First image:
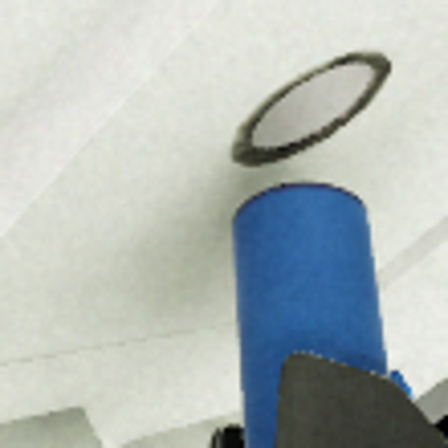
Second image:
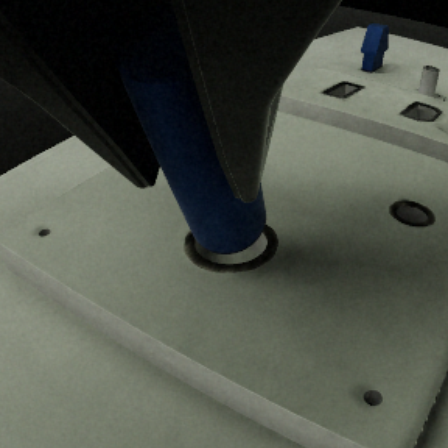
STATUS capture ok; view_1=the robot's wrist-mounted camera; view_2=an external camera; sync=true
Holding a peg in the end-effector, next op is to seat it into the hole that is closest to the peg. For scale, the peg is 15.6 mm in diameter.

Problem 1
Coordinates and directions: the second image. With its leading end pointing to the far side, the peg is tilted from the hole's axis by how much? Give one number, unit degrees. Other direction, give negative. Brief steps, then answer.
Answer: If it were straight, the peg would be seen about 56° from end-on
It's seen about 29° from end-on
Its back end leans 56 - 29 = 27° to the near side, so its leading end points to the far side
So: +27

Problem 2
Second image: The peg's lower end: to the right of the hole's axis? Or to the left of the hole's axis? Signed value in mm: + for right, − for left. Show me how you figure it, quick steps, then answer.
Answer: Leading end at (228, 220), hole at (231, 240)
Gap along the axis ≈ 12.2 mm
Pushed straight in, it lands at (230, 266)
Its miss has a component of 1.9 px left
Scale that way ≈ 4.38 px/mm
Offset = 1.9 / 4.38 = 0.4 mm
So: -0.4

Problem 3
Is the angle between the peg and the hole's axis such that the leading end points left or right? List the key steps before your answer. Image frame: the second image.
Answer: Leading end at (228, 220)
30 mm back along its center line: (200, 129)
If it were straight, that would be at (228, 78)
The difference has a component of 25.4 px left
At about 6.12 px/mm, that's 25.4 / 6.12 = 4.2 mm
Its back end leans asin(4.2 / 30) = 8° that way, so its leading end points right
So: right

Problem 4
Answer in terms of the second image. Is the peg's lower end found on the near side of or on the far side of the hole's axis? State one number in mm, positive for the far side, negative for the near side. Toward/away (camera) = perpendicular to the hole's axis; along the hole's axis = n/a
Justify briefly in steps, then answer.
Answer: The second image: leading end at (228, 220), hole at (231, 240)
The first image: leading end at (299, 219), hole at (314, 109)
Let g be the gap along the axis, d the offset away from the second image's camera, and s the offset to the right in the second image
s ≈ -0.4 mm
In the second image it looks 4.2 mm out along the axis: 0.81 g + 0.59 d = 4.2
In the first image it looks -8.2 mm across the axis (right is positive): 0.89 d - 0.46 s = -8.2
Solving: g = 12.0 mm, d = -9.4 mm
So: -9.4
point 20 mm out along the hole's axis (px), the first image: (402, 244)
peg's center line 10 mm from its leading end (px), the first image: (306, 294)
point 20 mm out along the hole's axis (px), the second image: (229, 164)
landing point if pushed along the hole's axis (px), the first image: (247, 135)

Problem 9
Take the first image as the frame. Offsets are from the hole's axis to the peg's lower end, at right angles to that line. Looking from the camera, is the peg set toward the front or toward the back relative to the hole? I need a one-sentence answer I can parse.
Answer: It is set toward the front.

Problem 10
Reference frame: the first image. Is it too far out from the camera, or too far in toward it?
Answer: Too far in toward the camera, 4.5 mm.

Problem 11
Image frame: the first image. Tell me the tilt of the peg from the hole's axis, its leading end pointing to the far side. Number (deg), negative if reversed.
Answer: +20

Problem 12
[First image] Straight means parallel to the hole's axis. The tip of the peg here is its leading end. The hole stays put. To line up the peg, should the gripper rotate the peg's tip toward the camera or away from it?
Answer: Rotate the tip 20° toward the camera.
